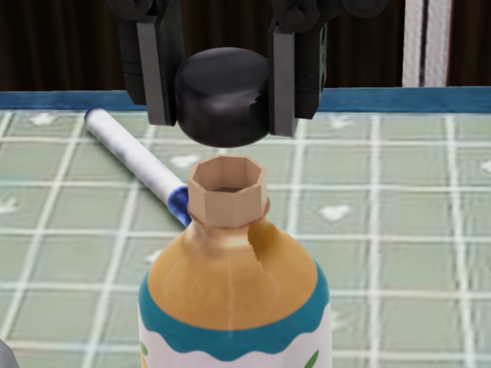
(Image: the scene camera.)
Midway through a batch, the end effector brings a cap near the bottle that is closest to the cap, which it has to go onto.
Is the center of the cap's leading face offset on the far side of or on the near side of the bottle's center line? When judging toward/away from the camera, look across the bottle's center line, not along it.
Near side
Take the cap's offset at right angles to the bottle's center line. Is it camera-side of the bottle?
Yes.
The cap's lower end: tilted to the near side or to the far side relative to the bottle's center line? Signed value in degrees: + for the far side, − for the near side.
4
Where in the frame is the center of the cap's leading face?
[227, 121]
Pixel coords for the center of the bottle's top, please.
[226, 173]
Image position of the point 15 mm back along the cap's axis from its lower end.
[226, 79]
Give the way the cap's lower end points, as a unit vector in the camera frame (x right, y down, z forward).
[0.02, 0.80, 0.60]
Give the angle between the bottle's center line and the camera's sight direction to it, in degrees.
57°
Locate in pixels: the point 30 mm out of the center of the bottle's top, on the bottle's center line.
[221, 88]
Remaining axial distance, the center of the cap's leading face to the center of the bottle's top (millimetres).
21.2 mm
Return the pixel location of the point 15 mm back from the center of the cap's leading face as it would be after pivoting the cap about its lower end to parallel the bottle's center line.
[225, 77]
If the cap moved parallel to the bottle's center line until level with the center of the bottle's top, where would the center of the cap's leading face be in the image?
[230, 181]
